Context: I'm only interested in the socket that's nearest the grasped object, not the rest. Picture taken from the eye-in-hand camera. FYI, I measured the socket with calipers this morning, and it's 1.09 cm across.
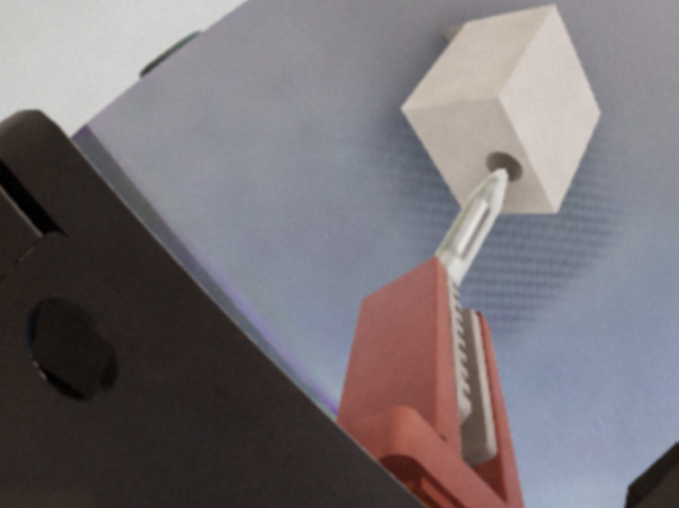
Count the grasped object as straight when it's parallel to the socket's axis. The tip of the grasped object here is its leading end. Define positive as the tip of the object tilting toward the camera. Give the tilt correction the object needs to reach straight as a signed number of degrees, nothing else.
6
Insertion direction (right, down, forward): [0.48, -0.73, 0.48]

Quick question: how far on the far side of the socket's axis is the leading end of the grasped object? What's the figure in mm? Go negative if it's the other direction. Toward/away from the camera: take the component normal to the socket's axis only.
-5.6

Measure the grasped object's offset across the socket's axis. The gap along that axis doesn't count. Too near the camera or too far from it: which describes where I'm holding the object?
Too near the camera.
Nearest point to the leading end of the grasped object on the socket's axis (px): [496, 180]
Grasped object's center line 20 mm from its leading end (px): [475, 220]
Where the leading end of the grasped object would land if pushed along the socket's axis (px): [511, 155]
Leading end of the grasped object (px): [503, 169]
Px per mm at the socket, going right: 3.7
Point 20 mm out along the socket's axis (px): [474, 219]
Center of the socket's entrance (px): [504, 166]
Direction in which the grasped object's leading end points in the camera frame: [0.46, -0.67, 0.58]
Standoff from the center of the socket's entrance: 5.6 mm
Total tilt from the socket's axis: 6°
